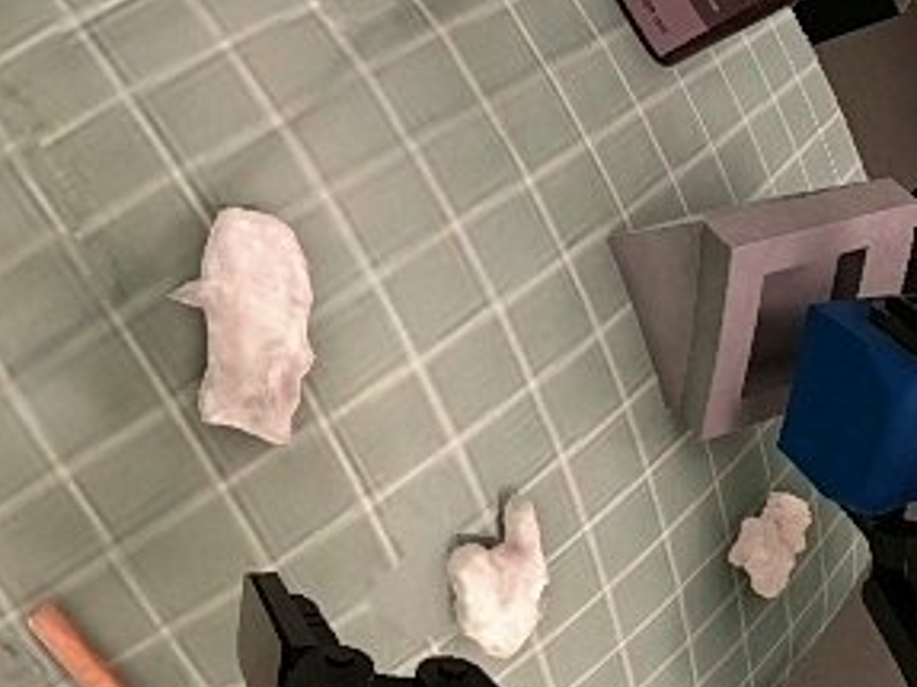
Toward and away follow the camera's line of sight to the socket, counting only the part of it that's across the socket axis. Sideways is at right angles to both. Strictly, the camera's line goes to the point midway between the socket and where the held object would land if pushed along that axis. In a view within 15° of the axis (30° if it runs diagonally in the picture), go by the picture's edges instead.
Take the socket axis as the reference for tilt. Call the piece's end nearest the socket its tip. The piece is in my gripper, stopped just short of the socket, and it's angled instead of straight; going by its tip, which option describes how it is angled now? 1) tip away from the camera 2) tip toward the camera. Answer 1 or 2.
1
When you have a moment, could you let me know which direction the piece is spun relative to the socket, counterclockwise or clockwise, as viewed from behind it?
Clockwise
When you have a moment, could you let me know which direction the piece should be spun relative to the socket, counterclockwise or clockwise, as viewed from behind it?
Counterclockwise
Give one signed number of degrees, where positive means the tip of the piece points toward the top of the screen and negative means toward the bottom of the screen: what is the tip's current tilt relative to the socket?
-11
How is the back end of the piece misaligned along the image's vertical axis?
Tilted up
